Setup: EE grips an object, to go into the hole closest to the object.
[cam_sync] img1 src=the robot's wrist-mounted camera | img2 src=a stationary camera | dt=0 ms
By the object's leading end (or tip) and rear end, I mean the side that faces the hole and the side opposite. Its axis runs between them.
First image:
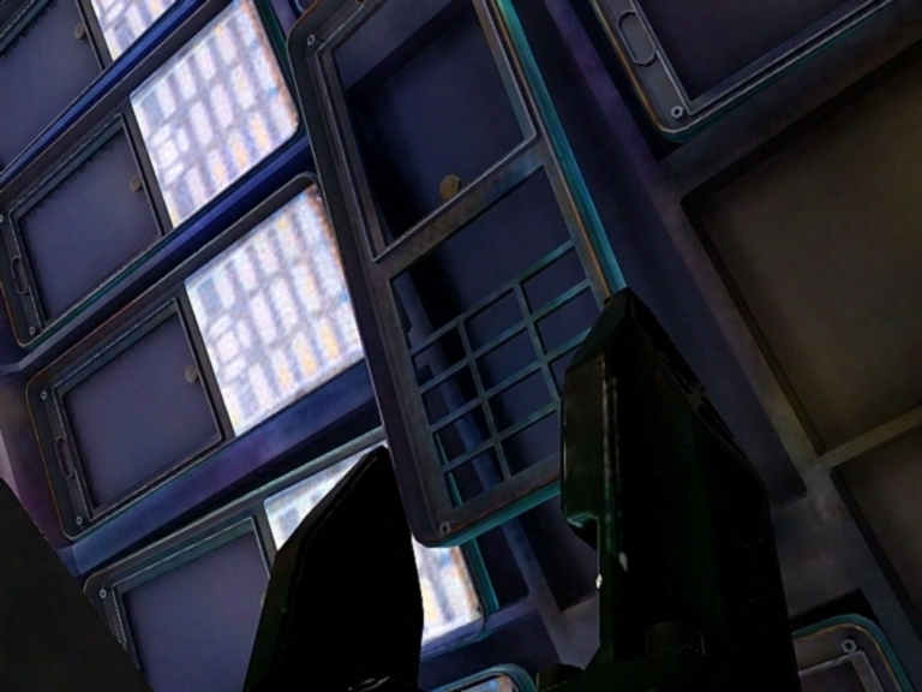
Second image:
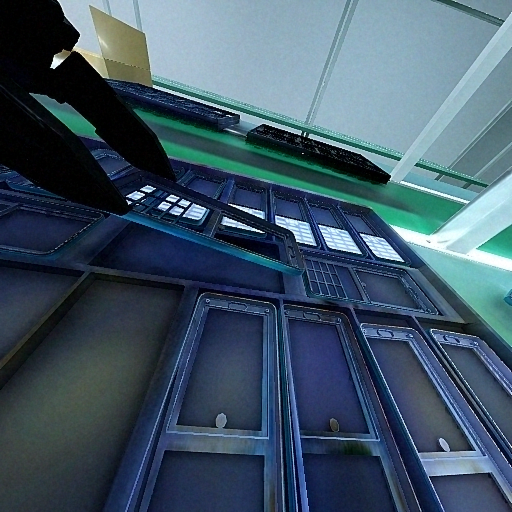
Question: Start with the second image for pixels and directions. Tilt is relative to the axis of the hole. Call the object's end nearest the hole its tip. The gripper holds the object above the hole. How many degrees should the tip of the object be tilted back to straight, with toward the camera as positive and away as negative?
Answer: -4°
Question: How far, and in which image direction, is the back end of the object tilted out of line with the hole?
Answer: 12° to the right
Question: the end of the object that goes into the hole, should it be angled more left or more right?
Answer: right
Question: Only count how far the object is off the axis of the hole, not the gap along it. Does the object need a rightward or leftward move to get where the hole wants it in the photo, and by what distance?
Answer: Leftward, 10 mm
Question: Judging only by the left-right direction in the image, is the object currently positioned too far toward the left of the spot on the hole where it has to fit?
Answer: No
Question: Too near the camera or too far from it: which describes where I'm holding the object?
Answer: Too near the camera.
